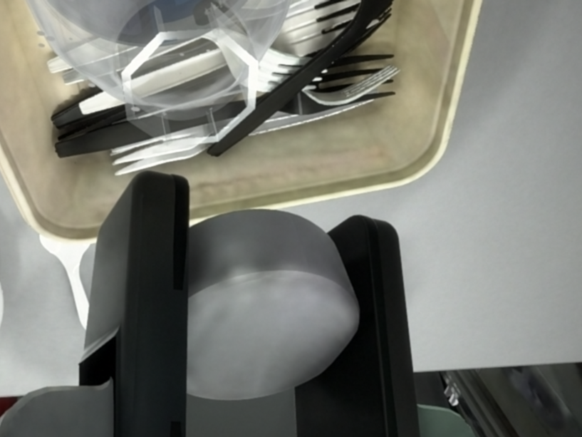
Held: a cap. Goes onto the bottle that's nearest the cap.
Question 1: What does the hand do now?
Swing the cap's tail end 3.2° to the far side, pivoting on its leading end. Shift the cap 10.0 mm to the near side. Then guide it straight on.
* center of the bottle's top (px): (191, 91)
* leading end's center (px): (241, 280)
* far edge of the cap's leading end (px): (255, 336)
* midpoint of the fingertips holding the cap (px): (247, 224)
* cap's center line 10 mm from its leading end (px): (254, 333)
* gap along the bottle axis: 33.9 mm
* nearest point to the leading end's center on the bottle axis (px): (227, 238)
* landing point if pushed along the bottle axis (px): (205, 136)
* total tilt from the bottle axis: 3.2°
